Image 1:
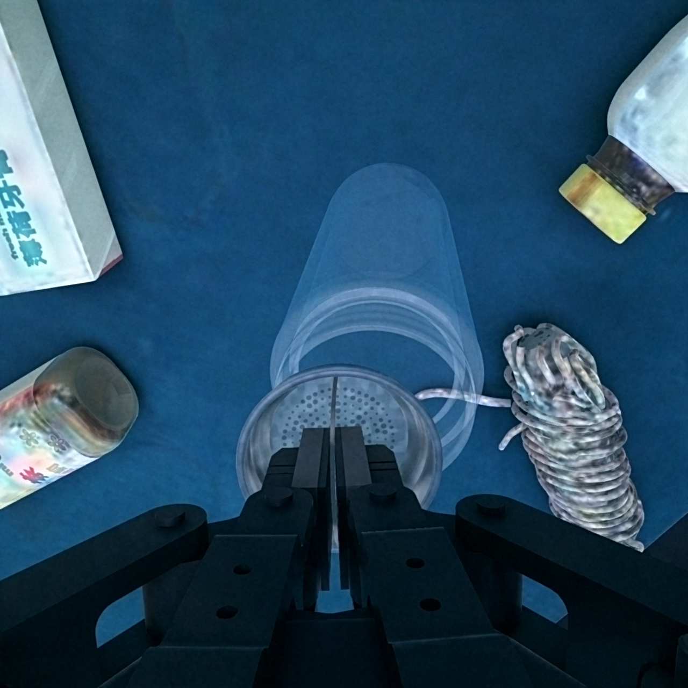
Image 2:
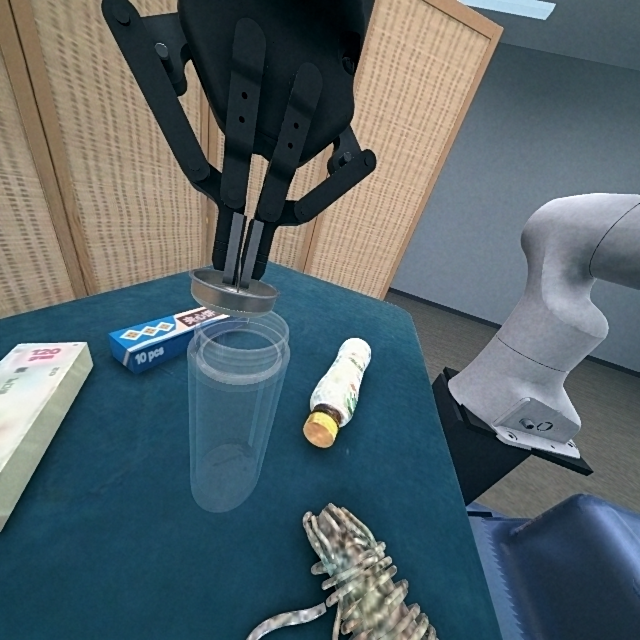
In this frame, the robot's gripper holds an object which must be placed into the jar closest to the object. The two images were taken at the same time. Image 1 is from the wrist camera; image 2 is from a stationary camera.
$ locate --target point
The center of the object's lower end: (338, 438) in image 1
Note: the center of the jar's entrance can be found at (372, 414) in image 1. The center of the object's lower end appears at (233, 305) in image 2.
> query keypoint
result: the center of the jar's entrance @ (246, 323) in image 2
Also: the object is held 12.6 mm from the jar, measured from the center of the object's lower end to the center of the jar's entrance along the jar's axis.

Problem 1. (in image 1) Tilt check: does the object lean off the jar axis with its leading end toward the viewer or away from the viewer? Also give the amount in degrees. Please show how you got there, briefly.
Leading end at (338, 438)
10 mm back along its center line: (339, 456)
If it were straight, that would be at (335, 461)
The difference has a component of 5.4 px toward the viewer
At about 3.12 px/mm, that's 5.4 / 3.12 = 1.7 mm
Its back end leans asin(1.7 / 10) = 10° that way, so its leading end points away from the viewer
=> Away, 10 degrees
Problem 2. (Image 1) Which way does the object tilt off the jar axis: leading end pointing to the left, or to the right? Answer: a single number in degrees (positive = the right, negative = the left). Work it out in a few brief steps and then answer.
Leading end at (338, 438)
10 mm back along its center line: (339, 456)
If it were straight, that would be at (335, 461)
The difference has a component of 3.4 px to the right
At about 3.89 px/mm, that's 3.4 / 3.89 = 0.9 mm
Its back end leans asin(0.9 / 10) = 5° that way, so its leading end points to the left
=> -5
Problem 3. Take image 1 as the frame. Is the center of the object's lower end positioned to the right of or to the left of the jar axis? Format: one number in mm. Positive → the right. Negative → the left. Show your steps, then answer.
Leading end at (338, 438), jar at (372, 414)
Gap along the axis ≈ 12.6 mm
Pushed straight in, it lands at (342, 413)
Its miss has a component of 30.0 px to the left
Scale that way ≈ 3.47 px/mm
Offset = 30.0 / 3.47 = 8.6 mm
=> -8.6
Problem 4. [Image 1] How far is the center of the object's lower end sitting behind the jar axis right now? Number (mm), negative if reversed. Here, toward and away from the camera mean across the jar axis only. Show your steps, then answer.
Image 1: leading end at (338, 438), jar at (372, 414)
Image 2: leading end at (233, 305), jar at (246, 323)
Let g be the gap along the axis, d the offset away from image 1's camera, and s the offset to the right in image 1
s ≈ -8.6 mm
In image 1 it looks 7.4 mm out along the axis: 0.55 g + 0.83 d + 0.04 s = 7.4
In image 2 it looks 10.4 mm out along the axis: 0.85 g - 0.53 d - 0.03 s = 10.4
Solving: g = 12.6 mm, d = 1.0 mm
=> 1.0
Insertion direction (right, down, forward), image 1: [0.08, -0.46, 0.89]
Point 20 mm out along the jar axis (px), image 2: (249, 296)
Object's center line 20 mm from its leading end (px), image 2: (240, 274)
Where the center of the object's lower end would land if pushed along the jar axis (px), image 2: (231, 322)
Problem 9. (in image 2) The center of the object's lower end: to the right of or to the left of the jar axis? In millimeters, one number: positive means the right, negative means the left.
-8.7
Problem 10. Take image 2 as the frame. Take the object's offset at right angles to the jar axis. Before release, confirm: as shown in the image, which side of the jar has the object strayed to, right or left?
Left
